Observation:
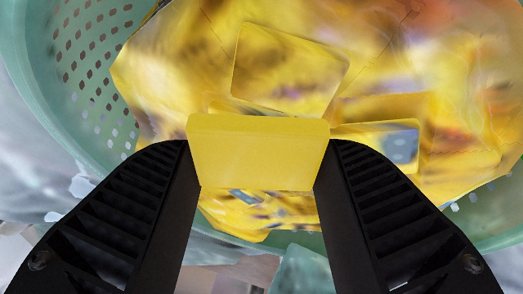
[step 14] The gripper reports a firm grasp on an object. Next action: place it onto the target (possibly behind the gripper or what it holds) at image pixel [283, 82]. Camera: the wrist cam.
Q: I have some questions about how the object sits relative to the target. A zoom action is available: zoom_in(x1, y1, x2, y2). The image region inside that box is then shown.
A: zoom_in(170, 0, 430, 260)
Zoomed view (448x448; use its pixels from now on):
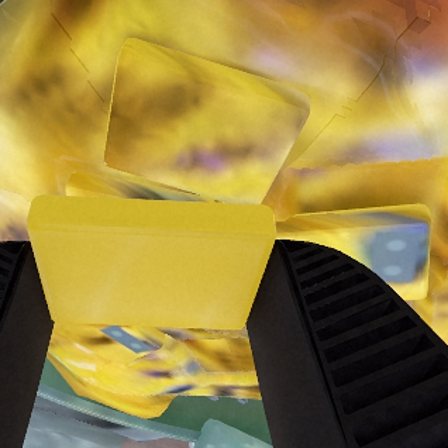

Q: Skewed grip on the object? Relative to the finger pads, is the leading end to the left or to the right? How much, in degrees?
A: 1.4° right

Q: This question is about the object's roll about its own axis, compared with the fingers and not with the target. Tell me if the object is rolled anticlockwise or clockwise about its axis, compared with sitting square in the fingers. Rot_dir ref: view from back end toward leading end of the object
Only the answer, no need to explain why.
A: Clockwise

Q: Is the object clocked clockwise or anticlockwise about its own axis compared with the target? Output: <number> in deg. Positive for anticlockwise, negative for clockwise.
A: 9.1

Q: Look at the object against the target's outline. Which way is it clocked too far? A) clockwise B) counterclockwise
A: B

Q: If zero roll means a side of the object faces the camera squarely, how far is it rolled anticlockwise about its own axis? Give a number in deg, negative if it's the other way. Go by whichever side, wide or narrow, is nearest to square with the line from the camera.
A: 0.2

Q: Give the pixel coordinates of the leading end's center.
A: (150, 255)

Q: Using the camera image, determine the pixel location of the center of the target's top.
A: (195, 142)

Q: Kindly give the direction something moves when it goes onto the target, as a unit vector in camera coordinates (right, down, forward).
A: [0.22, -0.77, 0.60]

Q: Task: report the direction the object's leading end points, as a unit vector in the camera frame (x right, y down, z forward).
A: [0.03, -0.80, 0.61]

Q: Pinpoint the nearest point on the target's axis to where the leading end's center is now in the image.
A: (166, 249)

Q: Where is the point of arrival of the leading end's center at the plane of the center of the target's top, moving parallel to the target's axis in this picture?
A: (181, 150)
